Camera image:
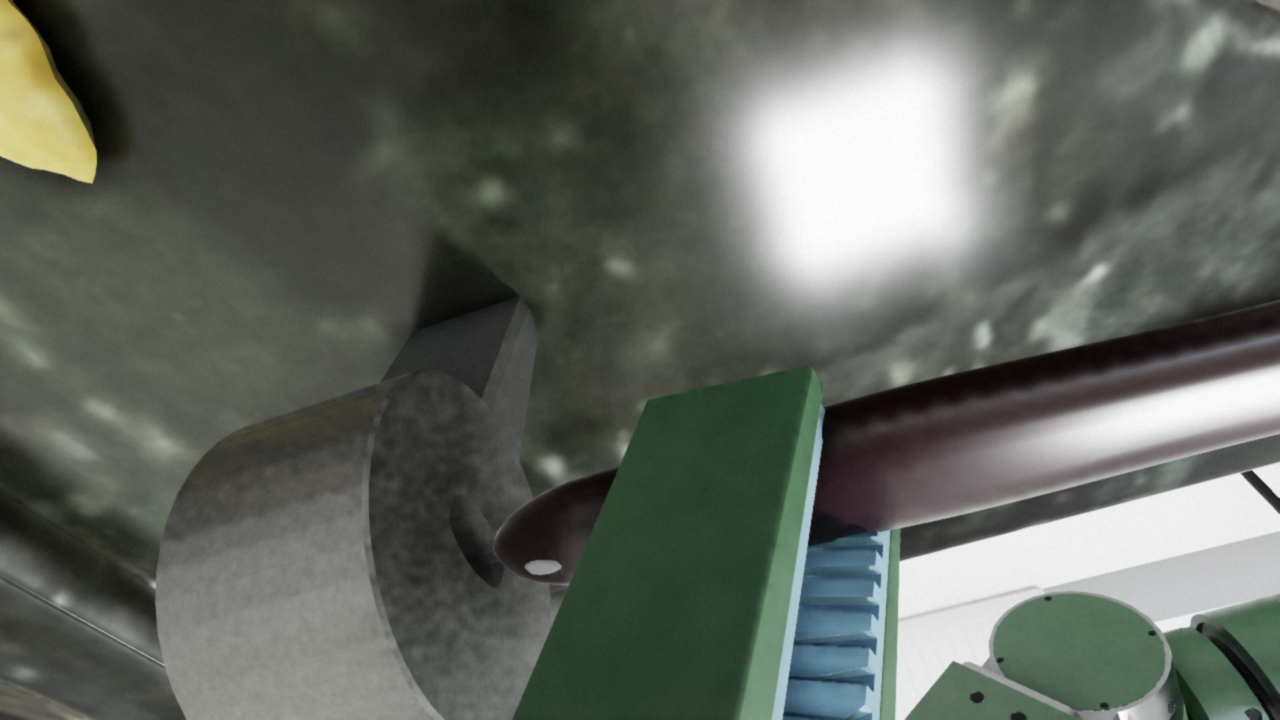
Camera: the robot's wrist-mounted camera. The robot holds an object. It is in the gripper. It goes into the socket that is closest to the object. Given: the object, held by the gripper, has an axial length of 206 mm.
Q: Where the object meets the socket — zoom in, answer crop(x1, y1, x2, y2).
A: crop(390, 450, 660, 720)
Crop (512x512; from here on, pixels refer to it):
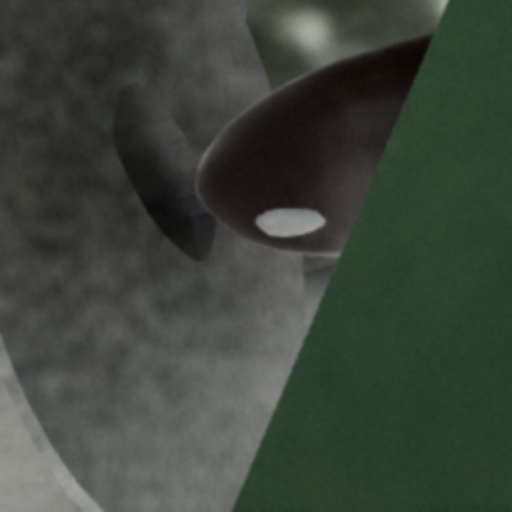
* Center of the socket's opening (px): (167,172)
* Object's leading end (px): (220,199)
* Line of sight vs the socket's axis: 64 degrees
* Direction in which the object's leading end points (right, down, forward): [-0.82, 0.32, 0.48]
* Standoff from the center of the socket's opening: 4.5 mm
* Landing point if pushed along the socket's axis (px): (173,212)
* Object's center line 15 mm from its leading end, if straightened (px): (381,156)
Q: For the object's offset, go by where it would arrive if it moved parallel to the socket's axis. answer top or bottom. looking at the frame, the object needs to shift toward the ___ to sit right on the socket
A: top
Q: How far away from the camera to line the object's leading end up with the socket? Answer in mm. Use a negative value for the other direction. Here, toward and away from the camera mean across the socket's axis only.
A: 0.4
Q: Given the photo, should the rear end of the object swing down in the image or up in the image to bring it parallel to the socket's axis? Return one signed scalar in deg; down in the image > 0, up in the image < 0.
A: -1
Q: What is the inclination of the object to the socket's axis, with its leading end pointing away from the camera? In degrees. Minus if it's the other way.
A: 20
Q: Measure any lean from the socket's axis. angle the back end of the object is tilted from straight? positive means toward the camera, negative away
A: +20°
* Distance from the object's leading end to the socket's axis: 3.4 mm
